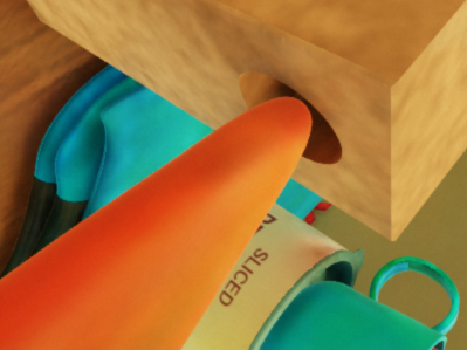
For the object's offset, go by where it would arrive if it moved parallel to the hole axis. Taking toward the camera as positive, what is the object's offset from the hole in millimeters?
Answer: 7.5 mm
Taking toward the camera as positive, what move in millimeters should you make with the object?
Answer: -7.5 mm
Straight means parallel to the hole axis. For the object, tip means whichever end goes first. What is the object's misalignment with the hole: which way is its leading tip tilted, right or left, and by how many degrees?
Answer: Right, 3 degrees
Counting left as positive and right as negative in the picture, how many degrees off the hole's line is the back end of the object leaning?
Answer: 3°
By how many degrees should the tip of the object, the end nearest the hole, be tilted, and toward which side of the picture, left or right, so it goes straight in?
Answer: 3° to the left
